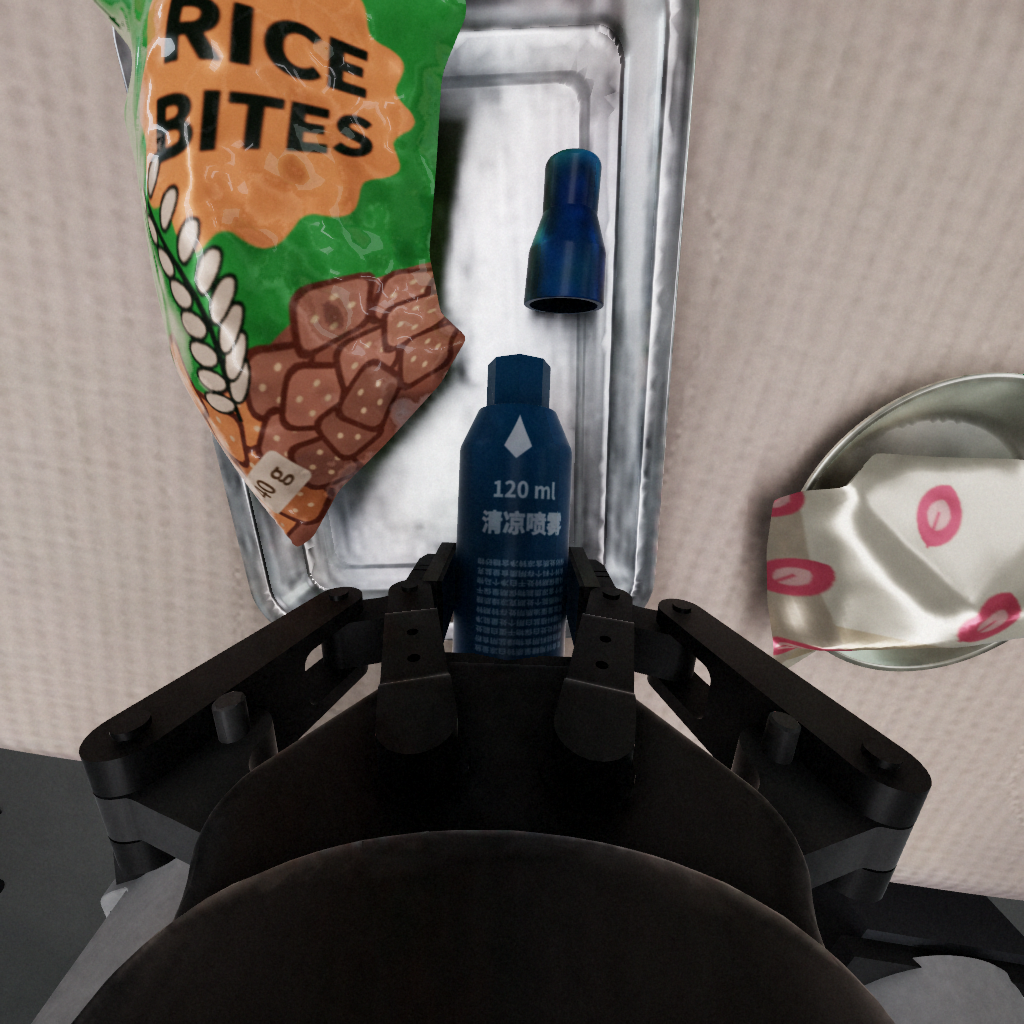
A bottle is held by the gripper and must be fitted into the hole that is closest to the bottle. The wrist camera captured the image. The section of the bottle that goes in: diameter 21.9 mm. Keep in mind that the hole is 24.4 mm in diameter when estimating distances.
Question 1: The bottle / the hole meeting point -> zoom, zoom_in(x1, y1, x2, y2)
zoom_in(370, 270, 770, 670)
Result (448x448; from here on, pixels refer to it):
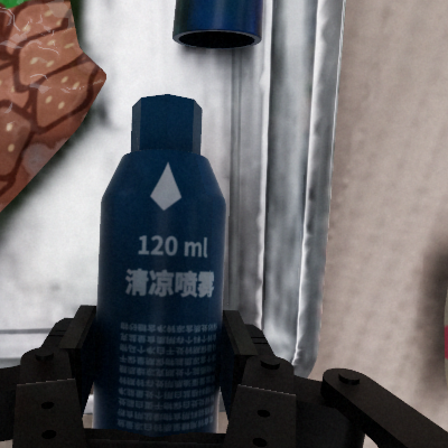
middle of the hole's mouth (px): (216,40)
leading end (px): (167,107)
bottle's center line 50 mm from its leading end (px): (161,256)
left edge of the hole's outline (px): (178,39)
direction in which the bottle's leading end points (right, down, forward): [0.04, -1.00, -0.01]
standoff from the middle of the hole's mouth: 21.6 mm
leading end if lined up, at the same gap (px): (211,110)
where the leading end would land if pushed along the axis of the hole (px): (170,36)
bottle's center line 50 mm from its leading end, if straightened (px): (160,251)
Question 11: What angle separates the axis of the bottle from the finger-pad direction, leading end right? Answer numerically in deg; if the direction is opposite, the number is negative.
0
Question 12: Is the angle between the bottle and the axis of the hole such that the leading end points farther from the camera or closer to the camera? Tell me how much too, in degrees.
farther, 16°
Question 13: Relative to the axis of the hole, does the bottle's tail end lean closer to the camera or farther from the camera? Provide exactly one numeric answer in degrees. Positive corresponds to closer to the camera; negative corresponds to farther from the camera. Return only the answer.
16
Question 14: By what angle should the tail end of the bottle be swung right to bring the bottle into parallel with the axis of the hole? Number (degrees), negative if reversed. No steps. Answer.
-1
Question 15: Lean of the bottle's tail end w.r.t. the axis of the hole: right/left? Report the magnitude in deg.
right, 1°
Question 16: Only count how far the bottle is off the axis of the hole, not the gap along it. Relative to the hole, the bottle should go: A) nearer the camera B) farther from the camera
B
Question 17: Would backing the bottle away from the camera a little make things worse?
No
